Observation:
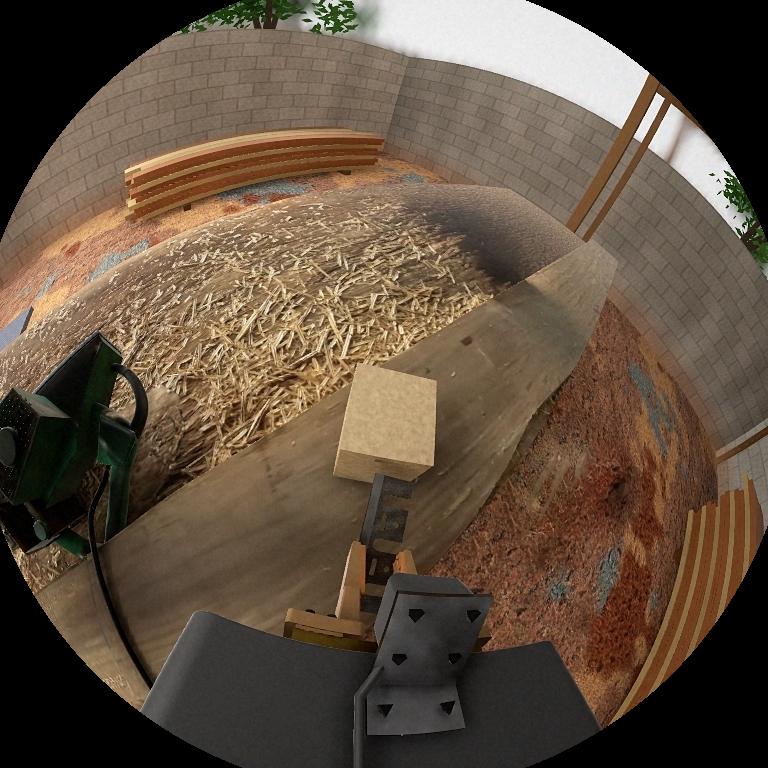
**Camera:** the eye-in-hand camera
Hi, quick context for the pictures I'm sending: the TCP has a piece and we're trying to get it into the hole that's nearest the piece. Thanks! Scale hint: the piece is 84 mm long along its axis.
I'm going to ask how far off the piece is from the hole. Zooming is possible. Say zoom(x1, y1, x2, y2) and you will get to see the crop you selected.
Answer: zoom(260, 410, 480, 630)
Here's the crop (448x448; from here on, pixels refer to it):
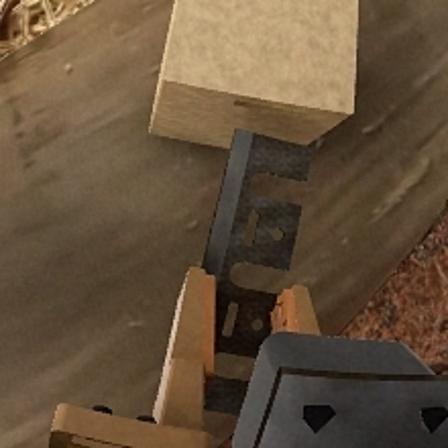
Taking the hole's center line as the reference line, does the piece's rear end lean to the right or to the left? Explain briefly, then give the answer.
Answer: Leading end at (274, 138)
50 mm back along its center line: (238, 300)
If it were straight, that would be at (254, 303)
The difference has a component of 16.9 px to the left
At about 3.6 px/mm, that's 16.9 / 3.6 = 4.7 mm
Its rear end leans asin(4.7 / 50) = 5° that way, so its leading end points to the right
Final answer: left
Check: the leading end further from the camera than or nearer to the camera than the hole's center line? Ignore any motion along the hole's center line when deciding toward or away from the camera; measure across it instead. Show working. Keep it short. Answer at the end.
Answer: Leading end at (274, 138), hole at (277, 110)
Gap along the axis ≈ 8.0 mm
Pushed straight in, it lands at (276, 113)
Its miss has a component of 3.4 px further from the camera
Scale that way ≈ 0.97 px/mm
Offset = 3.4 / 0.97 = 3.5 mm
Final answer: further
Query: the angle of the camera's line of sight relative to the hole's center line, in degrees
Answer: 73
